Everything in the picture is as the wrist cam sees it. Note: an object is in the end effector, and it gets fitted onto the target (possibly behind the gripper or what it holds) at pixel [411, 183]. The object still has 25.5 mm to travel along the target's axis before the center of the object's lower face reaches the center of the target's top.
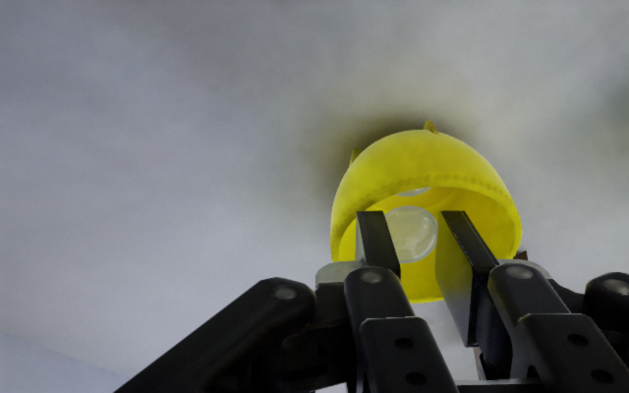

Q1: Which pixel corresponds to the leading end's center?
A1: (404, 229)

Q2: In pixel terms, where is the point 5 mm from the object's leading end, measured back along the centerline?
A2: (407, 240)

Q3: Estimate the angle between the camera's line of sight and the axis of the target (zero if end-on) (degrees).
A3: 45

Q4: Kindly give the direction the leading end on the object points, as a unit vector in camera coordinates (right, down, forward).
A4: [-0.03, -0.61, 0.79]

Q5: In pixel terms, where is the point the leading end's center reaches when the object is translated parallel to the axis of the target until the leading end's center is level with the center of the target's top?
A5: (393, 170)

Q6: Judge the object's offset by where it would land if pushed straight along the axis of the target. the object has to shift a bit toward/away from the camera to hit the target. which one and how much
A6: away, 7.4 mm

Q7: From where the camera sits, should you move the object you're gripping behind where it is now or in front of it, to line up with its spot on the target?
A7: Behind

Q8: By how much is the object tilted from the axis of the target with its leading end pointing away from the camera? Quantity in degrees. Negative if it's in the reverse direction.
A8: +8
